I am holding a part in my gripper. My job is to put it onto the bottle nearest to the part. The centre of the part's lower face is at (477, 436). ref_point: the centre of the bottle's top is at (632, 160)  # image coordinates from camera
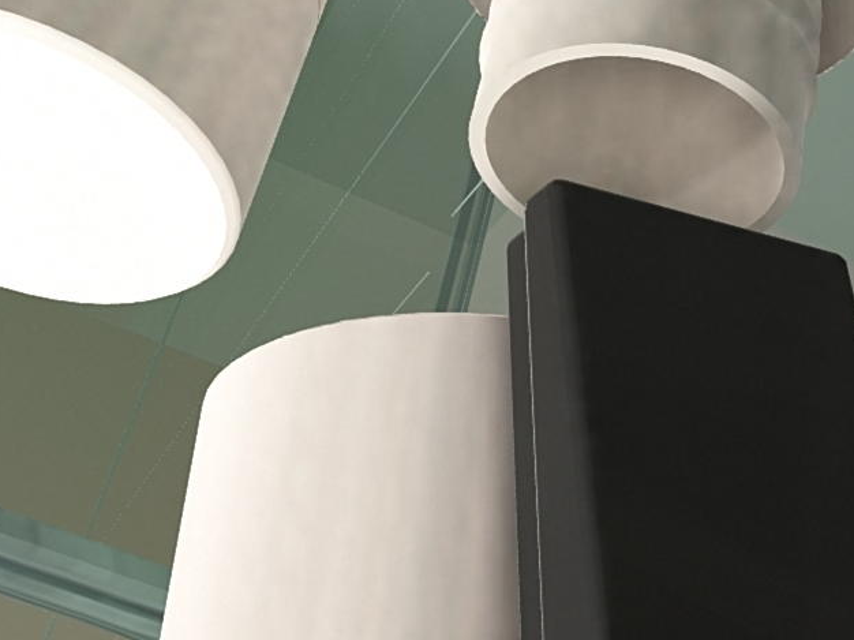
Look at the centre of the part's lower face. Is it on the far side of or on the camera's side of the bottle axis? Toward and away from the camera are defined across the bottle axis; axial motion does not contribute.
far side
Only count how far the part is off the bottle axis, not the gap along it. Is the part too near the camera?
No
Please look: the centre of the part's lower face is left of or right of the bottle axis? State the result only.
left
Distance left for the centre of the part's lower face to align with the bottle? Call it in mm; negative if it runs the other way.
-7.5
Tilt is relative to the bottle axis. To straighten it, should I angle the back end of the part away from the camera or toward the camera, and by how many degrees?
Toward the camera, 5 degrees
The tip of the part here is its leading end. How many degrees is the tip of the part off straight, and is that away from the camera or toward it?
5°, toward the camera
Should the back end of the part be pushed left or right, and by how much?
Left, 8°
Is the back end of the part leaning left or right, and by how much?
Right, 8°
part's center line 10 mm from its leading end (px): (468, 570)
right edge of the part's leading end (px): (746, 455)
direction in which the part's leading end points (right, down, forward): [0.04, -0.82, 0.57]
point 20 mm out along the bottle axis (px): (595, 381)
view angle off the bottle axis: 51°
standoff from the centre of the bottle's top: 20.7 mm
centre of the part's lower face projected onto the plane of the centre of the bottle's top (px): (526, 216)
